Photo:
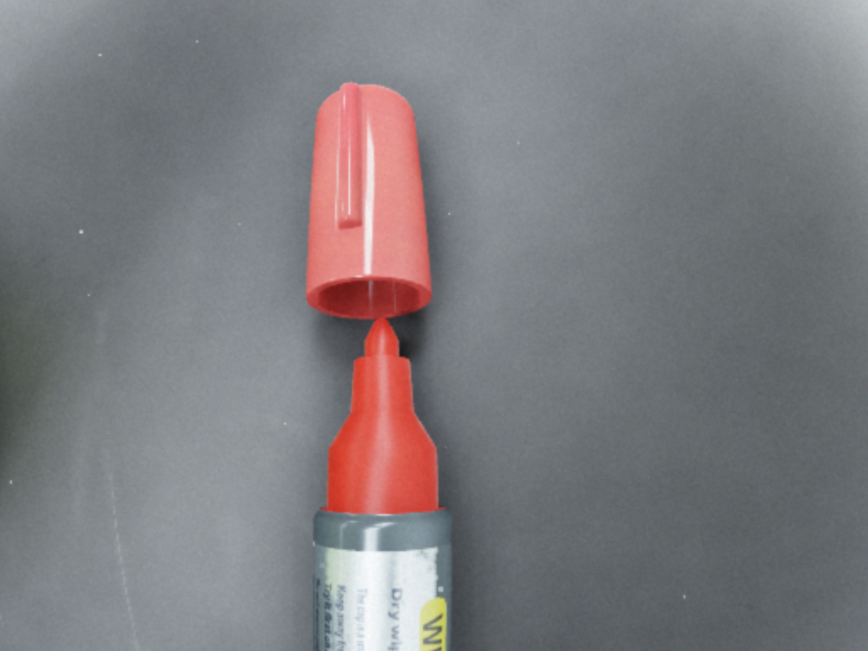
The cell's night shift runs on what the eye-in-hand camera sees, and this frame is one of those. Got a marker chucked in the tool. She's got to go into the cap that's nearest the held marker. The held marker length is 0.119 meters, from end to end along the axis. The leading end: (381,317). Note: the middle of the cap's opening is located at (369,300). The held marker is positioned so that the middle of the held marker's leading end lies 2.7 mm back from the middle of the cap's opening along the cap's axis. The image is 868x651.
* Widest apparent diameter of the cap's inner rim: 106 px
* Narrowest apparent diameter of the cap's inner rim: 36 px
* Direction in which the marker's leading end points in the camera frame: [0.00, -0.93, 0.38]
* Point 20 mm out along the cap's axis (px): (371,442)
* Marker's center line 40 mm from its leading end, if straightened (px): (386,608)
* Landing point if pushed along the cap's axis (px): (381,299)
